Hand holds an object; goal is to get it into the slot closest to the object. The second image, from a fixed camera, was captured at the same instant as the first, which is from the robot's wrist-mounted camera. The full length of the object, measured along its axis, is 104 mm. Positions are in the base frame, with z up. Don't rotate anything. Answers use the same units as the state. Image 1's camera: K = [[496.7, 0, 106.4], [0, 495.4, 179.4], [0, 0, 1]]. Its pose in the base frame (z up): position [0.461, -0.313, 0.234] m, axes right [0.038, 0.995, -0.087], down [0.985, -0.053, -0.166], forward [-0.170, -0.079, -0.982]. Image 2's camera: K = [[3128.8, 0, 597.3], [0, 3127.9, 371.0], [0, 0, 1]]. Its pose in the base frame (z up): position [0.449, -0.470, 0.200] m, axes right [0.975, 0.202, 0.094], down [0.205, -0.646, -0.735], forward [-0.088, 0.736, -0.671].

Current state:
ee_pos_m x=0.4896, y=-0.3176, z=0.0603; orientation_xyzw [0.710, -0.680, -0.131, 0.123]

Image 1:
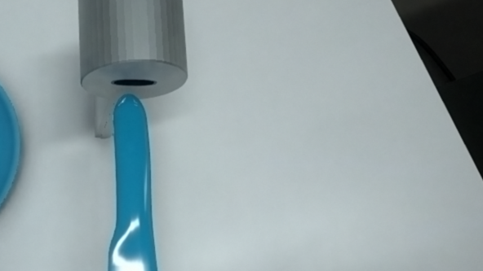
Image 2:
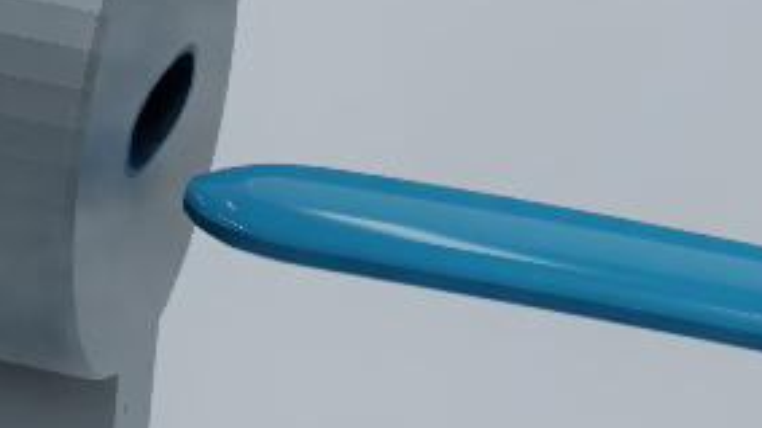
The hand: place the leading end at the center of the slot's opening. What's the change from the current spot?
x=-0.0025, y=0.0021, z=0.0047
